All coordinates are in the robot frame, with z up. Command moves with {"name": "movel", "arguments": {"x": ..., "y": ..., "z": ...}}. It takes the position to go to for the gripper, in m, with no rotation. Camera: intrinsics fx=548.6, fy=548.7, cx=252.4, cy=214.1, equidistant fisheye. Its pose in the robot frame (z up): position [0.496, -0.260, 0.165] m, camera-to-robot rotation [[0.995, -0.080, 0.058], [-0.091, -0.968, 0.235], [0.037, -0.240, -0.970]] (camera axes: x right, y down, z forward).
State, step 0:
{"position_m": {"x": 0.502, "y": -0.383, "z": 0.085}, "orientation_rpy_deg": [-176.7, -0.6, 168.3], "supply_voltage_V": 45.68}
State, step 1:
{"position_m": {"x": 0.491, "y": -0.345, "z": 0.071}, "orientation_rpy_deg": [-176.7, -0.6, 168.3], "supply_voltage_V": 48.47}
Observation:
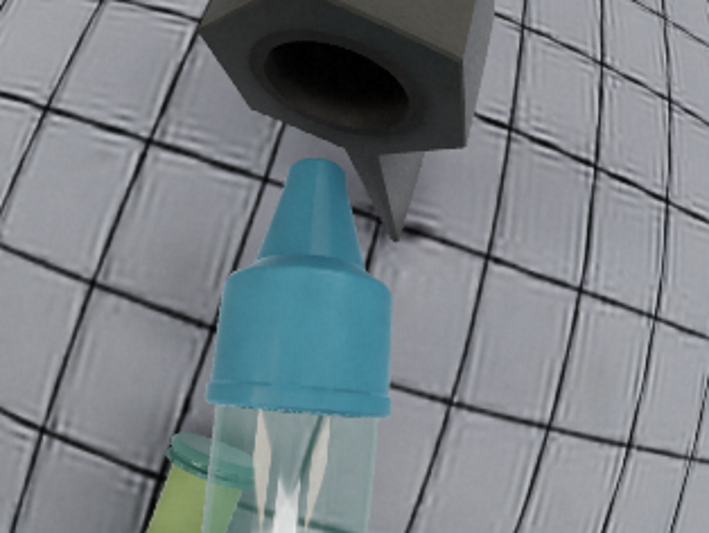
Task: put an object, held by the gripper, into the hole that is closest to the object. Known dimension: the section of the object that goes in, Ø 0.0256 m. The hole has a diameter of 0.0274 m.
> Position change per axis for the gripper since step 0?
{"x": -0.011, "y": 0.038, "z": -0.014}
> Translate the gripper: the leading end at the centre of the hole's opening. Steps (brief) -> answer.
Now at {"x": 0.491, "y": -0.345, "z": 0.071}
Move by {"x": 0.002, "y": 0.009, "z": 0.017}
x: 0.491 + 0.002 = 0.493
y: -0.345 + 0.009 = -0.336
z: 0.071 + 0.017 = 0.088
Answer: {"name": "movel", "arguments": {"x": 0.493, "y": -0.336, "z": 0.088}}
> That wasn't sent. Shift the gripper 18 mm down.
{"name": "movel", "arguments": {"x": 0.491, "y": -0.345, "z": 0.053}}
